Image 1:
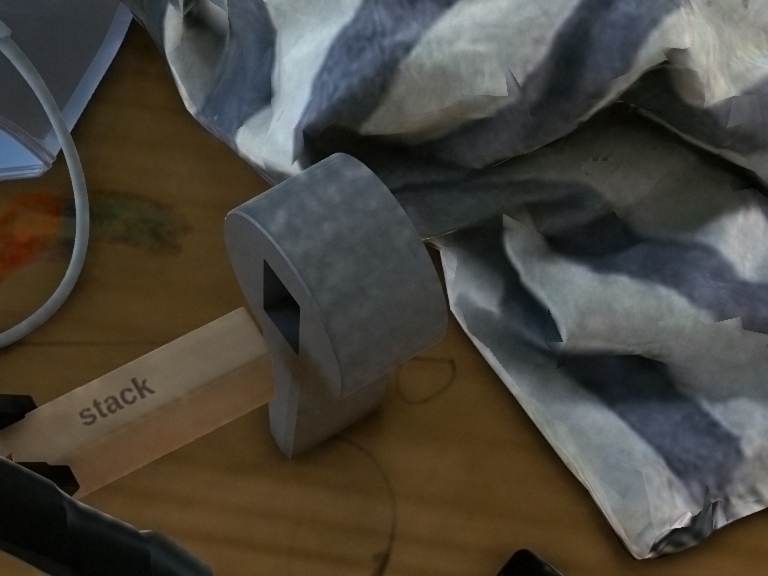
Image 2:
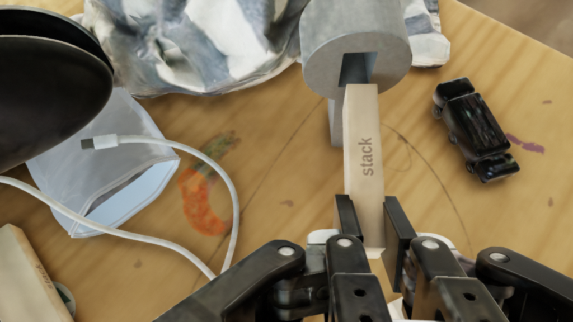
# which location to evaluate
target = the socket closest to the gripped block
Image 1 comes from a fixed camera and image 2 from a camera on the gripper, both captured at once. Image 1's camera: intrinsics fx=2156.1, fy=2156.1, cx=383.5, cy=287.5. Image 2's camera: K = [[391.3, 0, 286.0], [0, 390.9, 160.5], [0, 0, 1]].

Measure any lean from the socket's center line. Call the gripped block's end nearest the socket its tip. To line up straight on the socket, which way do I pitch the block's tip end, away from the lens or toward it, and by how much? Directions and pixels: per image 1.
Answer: Away from the lens, 4°
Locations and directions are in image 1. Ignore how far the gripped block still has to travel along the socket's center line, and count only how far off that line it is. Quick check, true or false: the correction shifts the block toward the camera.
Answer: True
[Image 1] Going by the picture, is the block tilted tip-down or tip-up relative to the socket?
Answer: tip-down
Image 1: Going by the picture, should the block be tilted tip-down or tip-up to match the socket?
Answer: tip-up
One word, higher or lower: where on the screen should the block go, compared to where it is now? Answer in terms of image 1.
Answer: higher
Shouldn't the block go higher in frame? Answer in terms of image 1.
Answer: Yes
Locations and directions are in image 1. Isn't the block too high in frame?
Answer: No
